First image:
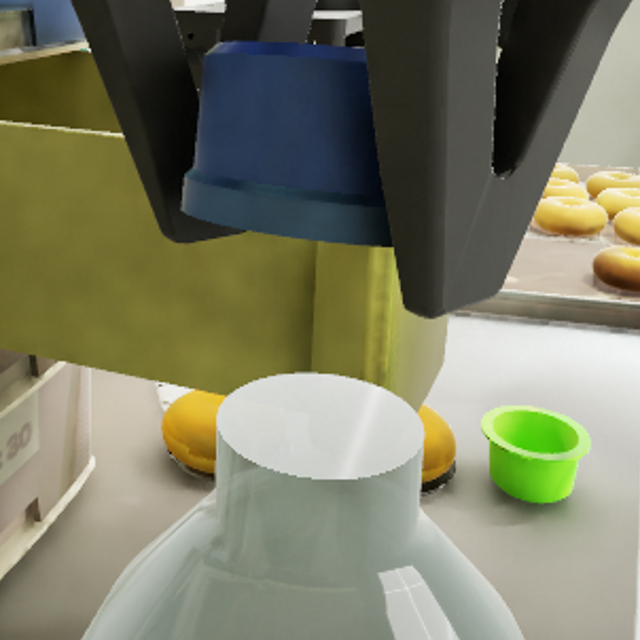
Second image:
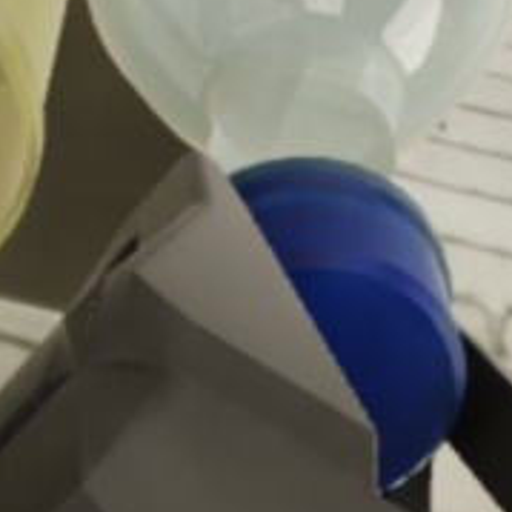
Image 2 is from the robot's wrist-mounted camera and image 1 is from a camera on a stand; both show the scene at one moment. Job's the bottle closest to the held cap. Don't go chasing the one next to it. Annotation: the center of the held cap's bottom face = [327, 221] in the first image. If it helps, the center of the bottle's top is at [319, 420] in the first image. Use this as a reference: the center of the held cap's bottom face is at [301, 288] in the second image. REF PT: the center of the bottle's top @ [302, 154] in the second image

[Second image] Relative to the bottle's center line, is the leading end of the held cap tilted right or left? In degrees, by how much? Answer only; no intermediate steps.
Left, 3.2°

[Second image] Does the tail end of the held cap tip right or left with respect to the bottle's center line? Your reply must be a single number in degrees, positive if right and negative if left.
3.2

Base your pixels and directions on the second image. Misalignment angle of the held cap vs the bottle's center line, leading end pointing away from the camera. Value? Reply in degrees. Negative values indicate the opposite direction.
10.3

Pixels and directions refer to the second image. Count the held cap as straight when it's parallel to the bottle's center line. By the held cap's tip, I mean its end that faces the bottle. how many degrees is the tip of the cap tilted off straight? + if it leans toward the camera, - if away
-10.3°
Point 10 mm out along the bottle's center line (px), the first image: [322, 347]
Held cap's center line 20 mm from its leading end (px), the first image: [344, 56]
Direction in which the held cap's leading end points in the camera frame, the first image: [-0.10, 0.99, 0.03]
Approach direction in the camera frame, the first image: [-0.02, 0.98, 0.20]
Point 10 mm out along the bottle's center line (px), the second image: [302, 200]
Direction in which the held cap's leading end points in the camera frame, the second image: [-0.05, -0.33, 0.94]
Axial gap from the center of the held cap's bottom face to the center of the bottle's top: 26.4 mm
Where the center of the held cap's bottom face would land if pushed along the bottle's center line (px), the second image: [301, 156]
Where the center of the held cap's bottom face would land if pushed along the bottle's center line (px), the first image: [318, 421]

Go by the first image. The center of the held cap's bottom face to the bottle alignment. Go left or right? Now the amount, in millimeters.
Right, 0.1 mm

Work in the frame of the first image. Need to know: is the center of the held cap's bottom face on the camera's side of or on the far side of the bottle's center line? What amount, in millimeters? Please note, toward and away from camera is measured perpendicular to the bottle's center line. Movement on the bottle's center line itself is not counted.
Camera's side, 0.2 mm
